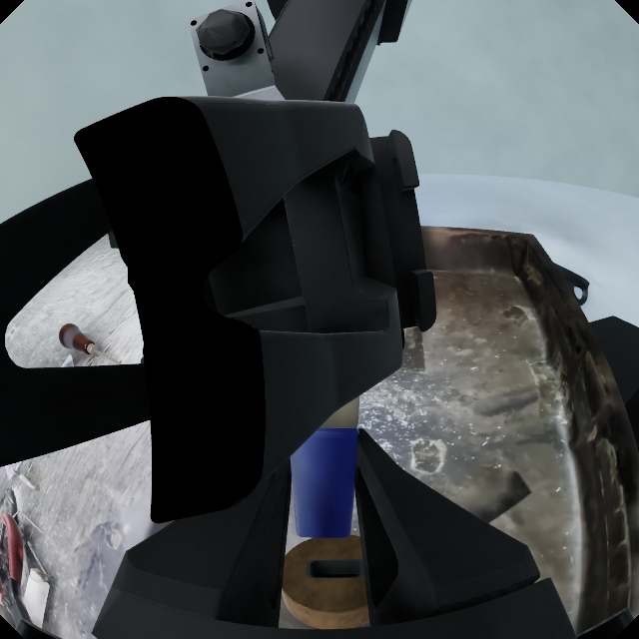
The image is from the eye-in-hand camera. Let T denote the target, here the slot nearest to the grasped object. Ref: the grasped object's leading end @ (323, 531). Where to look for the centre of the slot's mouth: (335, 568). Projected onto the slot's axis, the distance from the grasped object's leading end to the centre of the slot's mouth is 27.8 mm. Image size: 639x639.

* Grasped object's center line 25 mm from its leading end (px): (324, 494)
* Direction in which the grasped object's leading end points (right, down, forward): [-0.01, 0.98, 0.20]
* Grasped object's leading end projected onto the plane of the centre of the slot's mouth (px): (327, 568)
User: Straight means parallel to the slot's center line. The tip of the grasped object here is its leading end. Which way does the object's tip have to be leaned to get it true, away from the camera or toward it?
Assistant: Toward
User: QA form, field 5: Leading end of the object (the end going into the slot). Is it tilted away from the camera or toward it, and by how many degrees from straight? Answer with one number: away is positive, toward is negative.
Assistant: 8.9°
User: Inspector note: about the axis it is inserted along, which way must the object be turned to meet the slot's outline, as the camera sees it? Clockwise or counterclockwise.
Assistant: clockwise
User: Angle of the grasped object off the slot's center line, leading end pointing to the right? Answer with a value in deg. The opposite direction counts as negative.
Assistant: -4.3
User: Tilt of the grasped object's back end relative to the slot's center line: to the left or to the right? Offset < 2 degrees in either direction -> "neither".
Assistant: Right
